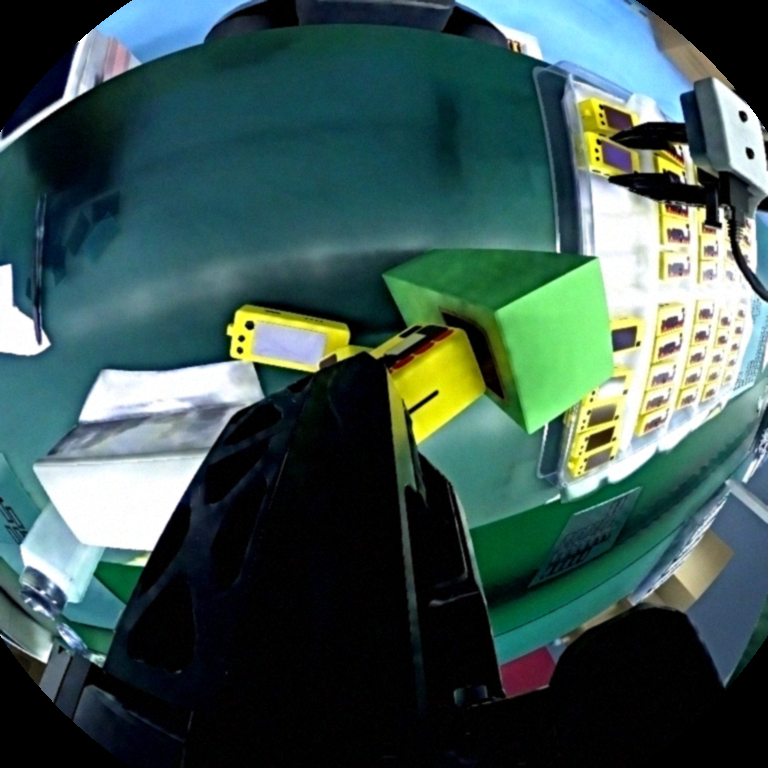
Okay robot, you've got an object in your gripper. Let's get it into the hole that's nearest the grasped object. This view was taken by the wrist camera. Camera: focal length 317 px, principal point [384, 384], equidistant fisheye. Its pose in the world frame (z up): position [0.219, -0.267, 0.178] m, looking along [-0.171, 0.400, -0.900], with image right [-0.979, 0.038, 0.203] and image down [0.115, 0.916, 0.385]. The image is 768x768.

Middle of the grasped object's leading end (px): [452, 352]
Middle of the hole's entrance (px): [471, 352]
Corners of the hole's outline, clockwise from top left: [440, 309], [482, 329], [505, 402], [464, 367]
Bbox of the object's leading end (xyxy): [418, 320, 490, 390]
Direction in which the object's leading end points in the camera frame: [0.81, -0.55, 0.20]
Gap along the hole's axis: 5.2 mm
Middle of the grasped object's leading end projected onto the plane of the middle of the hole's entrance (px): [467, 344]
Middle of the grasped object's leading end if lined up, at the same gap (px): [456, 360]
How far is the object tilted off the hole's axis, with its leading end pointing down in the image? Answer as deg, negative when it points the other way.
-6
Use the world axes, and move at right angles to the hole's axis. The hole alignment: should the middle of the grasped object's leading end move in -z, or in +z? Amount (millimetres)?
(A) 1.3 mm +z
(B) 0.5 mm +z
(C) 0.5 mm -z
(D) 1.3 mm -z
A
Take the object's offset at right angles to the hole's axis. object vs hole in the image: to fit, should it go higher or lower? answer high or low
low
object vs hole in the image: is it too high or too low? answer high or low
high
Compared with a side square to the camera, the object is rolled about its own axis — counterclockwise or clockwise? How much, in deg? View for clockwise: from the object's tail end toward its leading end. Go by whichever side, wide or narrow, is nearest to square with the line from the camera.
Clockwise, 27 degrees
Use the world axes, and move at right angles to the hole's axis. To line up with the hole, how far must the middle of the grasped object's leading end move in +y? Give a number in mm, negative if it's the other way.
2.1
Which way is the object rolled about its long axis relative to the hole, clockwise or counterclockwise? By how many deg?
Counterclockwise, 2 degrees
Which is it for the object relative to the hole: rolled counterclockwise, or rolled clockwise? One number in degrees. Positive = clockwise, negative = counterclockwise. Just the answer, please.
-2
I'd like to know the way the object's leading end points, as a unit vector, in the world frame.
[-0.89, -0.39, -0.23]
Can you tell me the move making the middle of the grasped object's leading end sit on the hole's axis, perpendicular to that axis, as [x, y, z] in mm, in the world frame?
[-0.9, 2.1, 1.3]
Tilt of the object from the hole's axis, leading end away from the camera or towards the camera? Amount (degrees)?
Away, 12 degrees
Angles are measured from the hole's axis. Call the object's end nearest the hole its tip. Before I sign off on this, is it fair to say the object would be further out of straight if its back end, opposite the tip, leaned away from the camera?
No
